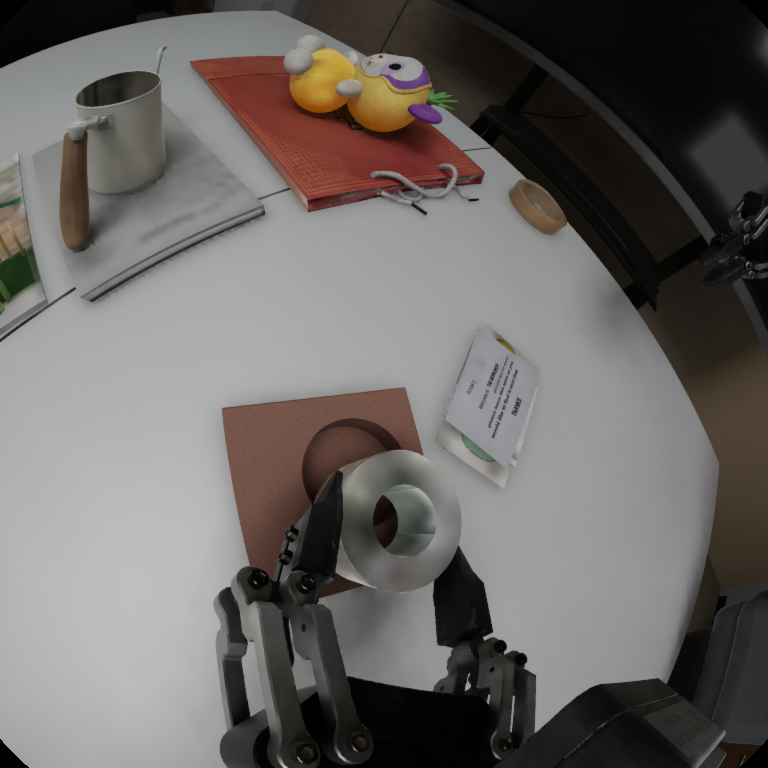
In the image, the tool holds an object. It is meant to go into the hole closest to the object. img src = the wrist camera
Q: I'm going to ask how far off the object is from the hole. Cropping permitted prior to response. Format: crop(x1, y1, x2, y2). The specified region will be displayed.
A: crop(160, 290, 530, 660)
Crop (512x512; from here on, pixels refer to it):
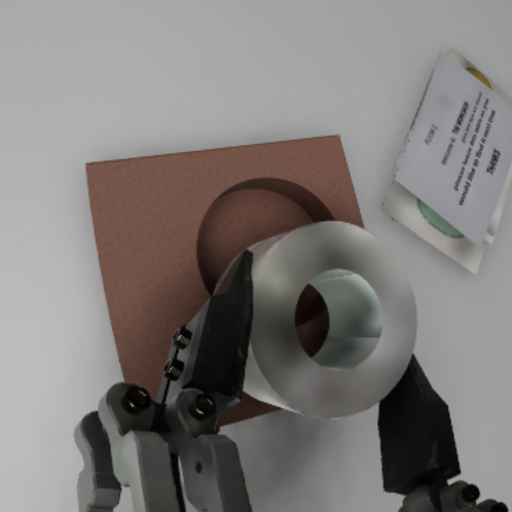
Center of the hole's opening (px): [274, 252]
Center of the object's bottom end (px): [291, 320]
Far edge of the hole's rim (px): [342, 238]
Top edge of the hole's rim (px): [257, 177]
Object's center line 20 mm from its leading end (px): [320, 320]
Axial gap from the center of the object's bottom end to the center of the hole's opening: 24.2 mm
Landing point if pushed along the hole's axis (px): [270, 321]
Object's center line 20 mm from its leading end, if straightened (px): [313, 320]
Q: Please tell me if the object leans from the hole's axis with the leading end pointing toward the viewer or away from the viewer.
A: Toward
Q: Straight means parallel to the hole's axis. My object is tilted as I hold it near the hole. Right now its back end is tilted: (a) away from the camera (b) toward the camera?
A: a
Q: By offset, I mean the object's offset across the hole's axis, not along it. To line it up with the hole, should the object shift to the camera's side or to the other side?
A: the other side
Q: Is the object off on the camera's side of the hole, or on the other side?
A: the camera's side
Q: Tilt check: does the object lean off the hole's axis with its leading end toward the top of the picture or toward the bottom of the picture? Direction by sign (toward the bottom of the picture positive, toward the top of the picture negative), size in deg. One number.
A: -1.8
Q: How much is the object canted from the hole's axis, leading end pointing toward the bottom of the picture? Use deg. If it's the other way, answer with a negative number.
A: -1.8
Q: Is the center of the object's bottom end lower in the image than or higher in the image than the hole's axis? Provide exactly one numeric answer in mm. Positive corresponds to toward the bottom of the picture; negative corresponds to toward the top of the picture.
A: 27.8
